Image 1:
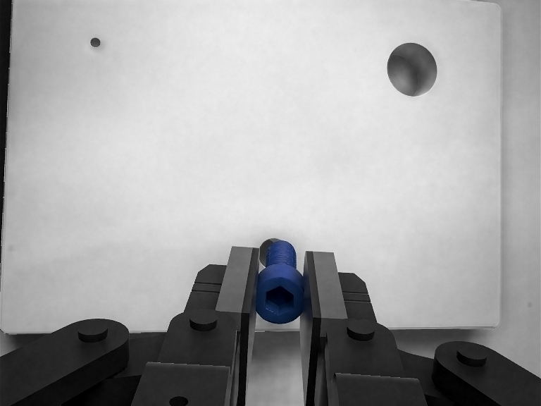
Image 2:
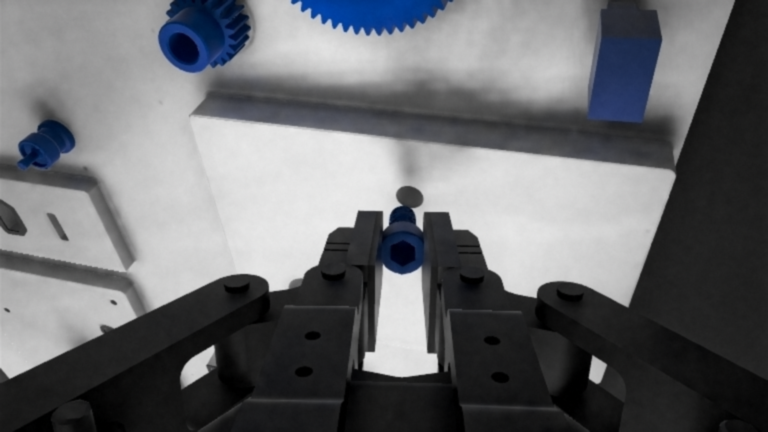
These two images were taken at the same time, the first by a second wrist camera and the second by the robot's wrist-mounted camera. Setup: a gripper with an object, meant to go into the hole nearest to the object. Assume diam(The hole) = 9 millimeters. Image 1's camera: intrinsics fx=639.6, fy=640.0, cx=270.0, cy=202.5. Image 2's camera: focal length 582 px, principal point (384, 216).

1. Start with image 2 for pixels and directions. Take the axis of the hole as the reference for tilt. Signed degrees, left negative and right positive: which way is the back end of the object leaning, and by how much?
+7°
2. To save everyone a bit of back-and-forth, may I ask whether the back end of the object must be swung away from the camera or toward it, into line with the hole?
Away
